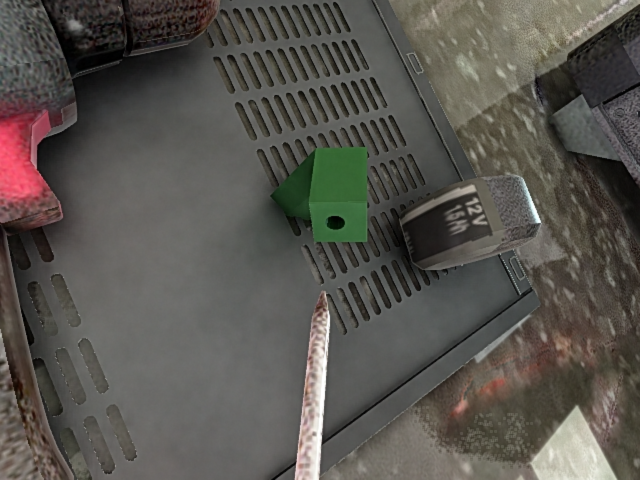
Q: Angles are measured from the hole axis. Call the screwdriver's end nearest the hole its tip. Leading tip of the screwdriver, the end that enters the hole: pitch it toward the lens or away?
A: Toward the lens
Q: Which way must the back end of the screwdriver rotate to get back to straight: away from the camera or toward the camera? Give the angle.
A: Away from the camera, 7°
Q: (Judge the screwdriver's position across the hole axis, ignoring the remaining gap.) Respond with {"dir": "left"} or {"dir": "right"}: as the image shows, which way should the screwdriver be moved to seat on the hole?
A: {"dir": "right"}
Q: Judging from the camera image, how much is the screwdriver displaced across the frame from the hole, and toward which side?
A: 1.9 mm toward the left
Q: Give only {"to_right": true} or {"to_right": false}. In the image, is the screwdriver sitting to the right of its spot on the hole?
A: {"to_right": false}
